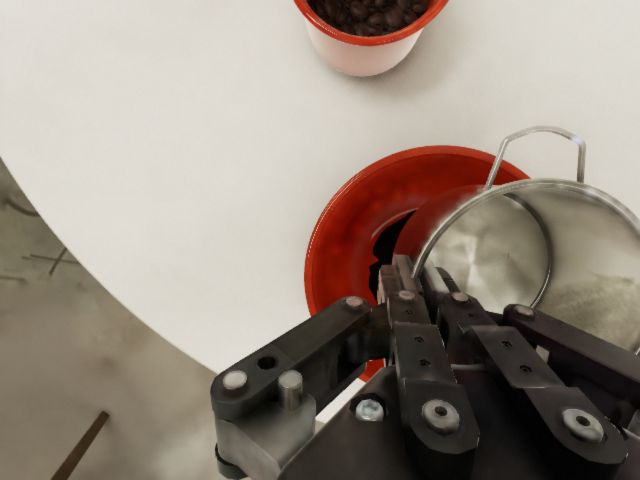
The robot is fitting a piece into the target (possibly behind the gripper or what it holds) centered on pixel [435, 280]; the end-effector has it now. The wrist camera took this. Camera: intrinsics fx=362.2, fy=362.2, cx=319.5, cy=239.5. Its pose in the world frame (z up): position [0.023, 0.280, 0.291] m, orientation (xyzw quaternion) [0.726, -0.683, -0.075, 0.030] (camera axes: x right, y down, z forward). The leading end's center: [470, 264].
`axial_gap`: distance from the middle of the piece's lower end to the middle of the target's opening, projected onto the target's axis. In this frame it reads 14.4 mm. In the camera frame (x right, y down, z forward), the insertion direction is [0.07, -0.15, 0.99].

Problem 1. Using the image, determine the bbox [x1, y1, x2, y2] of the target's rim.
[311, 154, 565, 394]
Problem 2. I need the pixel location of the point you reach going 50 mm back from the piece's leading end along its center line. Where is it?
[513, 291]
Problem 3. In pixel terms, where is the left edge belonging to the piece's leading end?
[392, 263]
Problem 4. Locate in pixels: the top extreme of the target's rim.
[441, 152]
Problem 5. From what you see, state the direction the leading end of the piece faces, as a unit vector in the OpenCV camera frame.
[0.05, -0.16, 0.99]
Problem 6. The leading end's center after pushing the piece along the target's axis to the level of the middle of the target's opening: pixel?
[462, 259]
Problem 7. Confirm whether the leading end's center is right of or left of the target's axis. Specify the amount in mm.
Right, 15.9 mm
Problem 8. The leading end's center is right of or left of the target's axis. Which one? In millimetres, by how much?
Right, 15.9 mm
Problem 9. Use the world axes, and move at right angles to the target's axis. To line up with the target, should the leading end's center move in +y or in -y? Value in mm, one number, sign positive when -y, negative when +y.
-15.1
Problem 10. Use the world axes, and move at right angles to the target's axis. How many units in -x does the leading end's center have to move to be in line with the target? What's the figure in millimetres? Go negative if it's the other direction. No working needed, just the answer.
14.0
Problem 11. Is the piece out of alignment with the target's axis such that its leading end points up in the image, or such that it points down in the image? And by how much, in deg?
Up, 1 degree
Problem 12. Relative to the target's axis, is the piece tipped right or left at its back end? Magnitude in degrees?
Right, 1 degree
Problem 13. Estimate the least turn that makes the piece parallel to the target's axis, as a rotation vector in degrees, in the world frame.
[-1, 1, 0]
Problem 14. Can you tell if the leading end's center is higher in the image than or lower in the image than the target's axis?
Higher
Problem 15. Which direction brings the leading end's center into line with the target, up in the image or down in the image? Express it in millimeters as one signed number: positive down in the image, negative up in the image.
13.1
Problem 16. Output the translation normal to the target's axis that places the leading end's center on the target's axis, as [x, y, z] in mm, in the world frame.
[-14.0, 15.1, 0.0]
